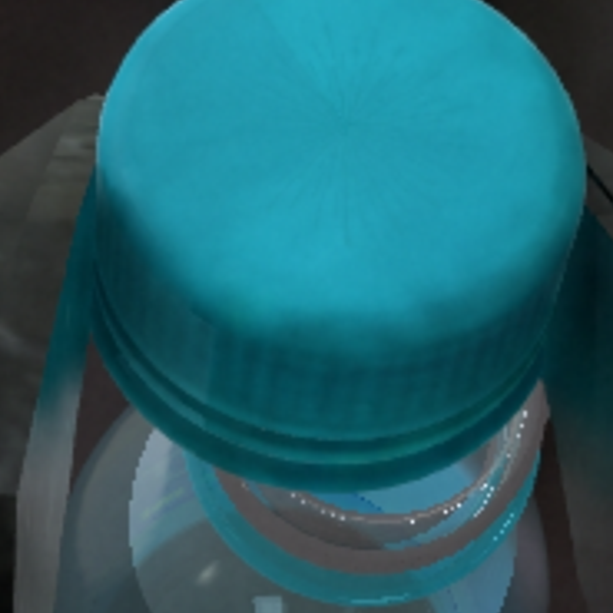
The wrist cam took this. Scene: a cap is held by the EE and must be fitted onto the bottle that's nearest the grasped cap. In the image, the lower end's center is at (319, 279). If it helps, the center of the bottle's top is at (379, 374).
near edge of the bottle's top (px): (332, 531)
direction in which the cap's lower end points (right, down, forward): [-0.04, 0.57, 0.82]
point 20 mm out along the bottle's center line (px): (410, 294)
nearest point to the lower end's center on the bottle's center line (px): (399, 322)
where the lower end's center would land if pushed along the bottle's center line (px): (306, 334)
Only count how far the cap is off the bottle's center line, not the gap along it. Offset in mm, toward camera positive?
-1.3 mm
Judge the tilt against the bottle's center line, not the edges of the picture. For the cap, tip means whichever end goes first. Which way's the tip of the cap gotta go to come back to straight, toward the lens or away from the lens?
Away
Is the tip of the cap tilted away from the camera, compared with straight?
No
